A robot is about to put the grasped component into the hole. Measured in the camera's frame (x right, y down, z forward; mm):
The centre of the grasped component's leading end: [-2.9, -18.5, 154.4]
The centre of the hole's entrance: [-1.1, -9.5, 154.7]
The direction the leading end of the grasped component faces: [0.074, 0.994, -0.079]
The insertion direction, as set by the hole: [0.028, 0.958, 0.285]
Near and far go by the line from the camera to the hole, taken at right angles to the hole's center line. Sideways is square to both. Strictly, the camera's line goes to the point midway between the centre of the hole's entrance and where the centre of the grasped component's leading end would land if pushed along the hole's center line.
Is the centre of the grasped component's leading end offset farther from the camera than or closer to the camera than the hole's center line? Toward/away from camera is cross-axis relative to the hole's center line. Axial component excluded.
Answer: farther
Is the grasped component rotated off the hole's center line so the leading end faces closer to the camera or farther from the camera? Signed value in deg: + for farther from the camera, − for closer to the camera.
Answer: -21
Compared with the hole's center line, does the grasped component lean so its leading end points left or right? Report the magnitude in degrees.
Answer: 2° right
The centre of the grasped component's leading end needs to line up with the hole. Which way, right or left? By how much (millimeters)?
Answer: 1.5 mm right
